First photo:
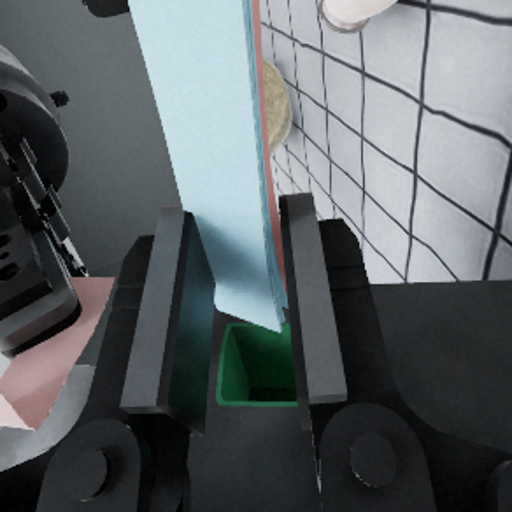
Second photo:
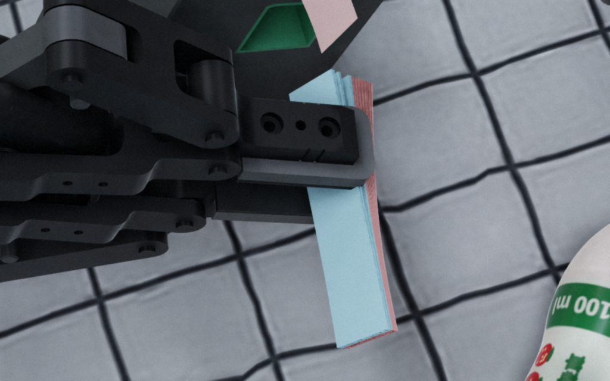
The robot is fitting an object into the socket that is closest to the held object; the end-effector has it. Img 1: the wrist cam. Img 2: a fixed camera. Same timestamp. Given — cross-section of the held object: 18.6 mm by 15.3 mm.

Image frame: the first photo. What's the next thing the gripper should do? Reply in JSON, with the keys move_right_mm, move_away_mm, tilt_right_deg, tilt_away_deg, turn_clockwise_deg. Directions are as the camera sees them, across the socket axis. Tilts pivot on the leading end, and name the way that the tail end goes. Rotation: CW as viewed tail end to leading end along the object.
{"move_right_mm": -2.0, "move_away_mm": -6.9, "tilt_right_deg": 0, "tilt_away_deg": 9, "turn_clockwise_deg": -20}
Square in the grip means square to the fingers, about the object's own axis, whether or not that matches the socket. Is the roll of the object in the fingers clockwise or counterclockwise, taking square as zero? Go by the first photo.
clockwise
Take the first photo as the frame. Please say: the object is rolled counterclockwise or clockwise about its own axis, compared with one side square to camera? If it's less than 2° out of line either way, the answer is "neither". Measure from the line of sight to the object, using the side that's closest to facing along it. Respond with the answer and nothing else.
clockwise
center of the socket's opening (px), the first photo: (267, 360)
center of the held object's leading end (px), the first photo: (259, 293)
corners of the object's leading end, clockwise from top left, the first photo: (240, 259), (302, 279), (280, 333), (214, 308)
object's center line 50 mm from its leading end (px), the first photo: (224, 144)
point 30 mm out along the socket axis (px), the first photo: (250, 292)
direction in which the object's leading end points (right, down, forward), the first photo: [0.11, 0.67, 0.73]
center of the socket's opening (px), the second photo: (288, 27)
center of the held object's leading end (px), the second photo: (330, 87)
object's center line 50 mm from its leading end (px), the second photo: (352, 251)
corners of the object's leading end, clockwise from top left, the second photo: (289, 93), (332, 67), (372, 81), (328, 106)
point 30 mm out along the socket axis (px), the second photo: (317, 120)
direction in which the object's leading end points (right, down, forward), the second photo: [-0.11, -0.91, 0.41]
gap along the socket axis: 20.0 mm
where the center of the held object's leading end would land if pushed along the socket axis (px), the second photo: (311, 26)
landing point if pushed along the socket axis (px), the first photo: (268, 336)
